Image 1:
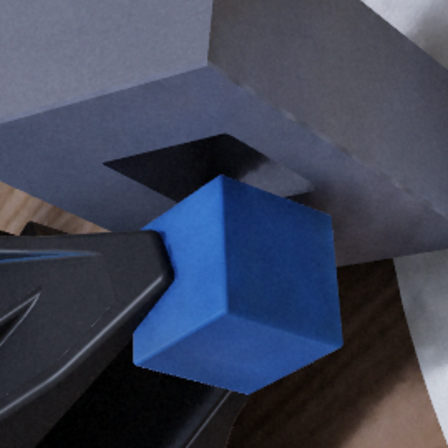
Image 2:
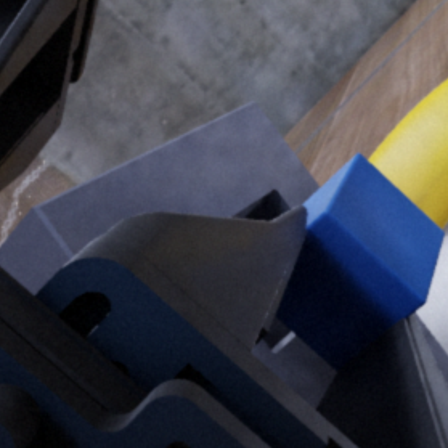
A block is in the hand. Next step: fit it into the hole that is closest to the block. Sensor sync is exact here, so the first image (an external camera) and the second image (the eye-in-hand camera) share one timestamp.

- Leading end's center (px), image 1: (232, 223)
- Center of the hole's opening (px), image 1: (212, 176)
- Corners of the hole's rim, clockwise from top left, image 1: (100, 163), (226, 132), (322, 189), (200, 213)
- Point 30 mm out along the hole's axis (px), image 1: (197, 343)
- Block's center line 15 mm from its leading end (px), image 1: (235, 299)
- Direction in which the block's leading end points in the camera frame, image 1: [-0.06, -0.83, 0.56]
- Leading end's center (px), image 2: (309, 293)
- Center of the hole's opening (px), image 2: (275, 265)
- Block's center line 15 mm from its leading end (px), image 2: (356, 252)
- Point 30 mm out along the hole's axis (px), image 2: (358, 198)
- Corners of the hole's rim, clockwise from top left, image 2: (191, 242), (275, 188), (349, 286), (274, 354)
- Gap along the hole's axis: 5.5 mm
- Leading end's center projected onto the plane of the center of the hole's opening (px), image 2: (294, 304)
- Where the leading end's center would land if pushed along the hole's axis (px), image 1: (234, 194)
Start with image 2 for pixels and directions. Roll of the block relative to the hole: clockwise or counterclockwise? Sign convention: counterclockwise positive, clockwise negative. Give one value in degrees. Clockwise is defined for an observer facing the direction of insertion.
14
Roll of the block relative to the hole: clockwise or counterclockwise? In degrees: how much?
14 degrees counterclockwise
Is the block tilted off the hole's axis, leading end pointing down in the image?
Yes
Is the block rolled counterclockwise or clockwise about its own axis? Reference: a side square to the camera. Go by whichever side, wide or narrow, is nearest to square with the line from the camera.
Counterclockwise
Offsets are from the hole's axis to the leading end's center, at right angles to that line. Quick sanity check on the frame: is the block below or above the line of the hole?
Below
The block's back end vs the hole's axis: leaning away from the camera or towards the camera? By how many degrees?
11 degrees away
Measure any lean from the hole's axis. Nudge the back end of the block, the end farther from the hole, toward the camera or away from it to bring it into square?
Toward the camera
